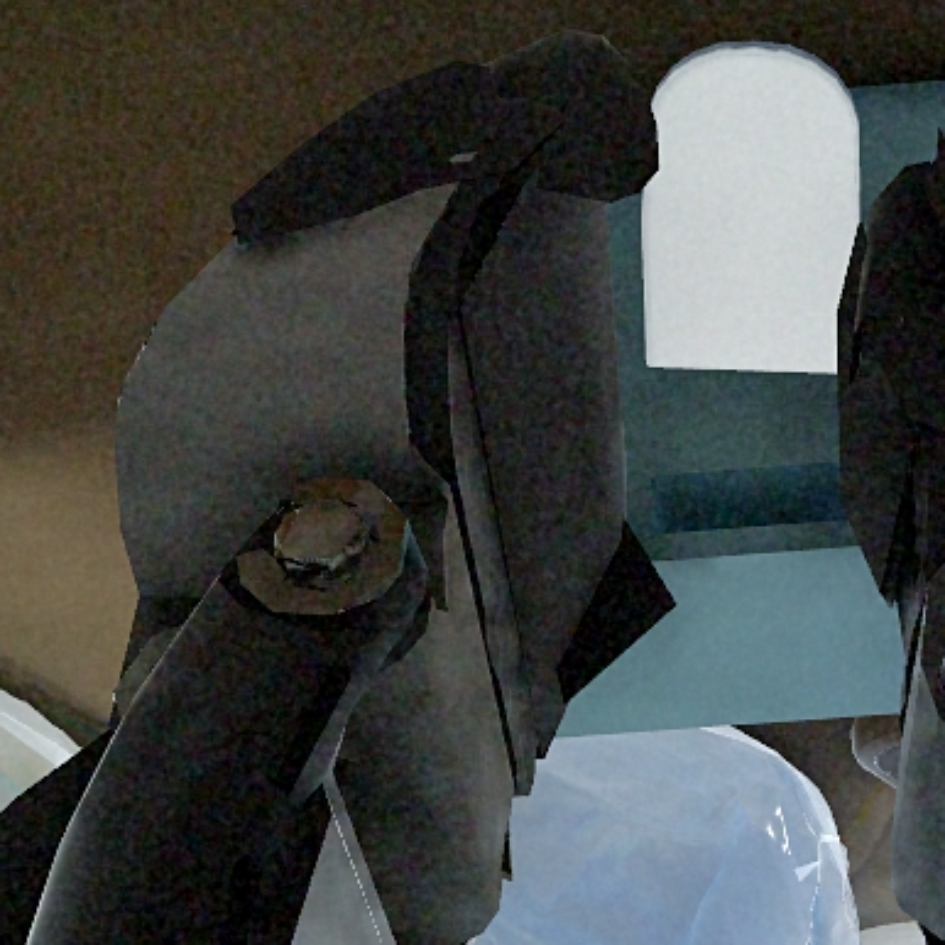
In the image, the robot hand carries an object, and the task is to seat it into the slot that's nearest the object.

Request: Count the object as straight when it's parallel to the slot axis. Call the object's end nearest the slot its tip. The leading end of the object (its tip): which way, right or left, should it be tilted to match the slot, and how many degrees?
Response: Right, 5.4°

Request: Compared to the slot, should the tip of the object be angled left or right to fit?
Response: Right.

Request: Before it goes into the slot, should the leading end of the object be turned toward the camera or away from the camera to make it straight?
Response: away

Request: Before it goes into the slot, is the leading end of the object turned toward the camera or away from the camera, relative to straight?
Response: toward

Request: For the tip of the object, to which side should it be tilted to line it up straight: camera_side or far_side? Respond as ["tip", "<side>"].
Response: ["tip", "far_side"]

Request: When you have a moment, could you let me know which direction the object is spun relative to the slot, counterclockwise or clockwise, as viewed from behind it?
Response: Clockwise

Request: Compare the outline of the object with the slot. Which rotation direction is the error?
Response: Clockwise
